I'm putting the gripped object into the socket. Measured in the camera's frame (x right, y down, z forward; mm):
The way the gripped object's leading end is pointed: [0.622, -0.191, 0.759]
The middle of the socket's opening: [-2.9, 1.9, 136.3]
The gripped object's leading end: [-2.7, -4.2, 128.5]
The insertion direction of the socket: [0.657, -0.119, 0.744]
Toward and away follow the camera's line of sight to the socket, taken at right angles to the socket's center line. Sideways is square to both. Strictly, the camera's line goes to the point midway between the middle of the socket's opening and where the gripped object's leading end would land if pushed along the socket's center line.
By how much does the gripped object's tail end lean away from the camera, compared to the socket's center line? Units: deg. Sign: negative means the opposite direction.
-2
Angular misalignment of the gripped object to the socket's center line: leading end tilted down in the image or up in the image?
Up
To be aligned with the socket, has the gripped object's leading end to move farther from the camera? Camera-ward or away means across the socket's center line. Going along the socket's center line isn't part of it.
Yes
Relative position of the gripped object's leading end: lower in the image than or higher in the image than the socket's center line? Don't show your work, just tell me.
Higher
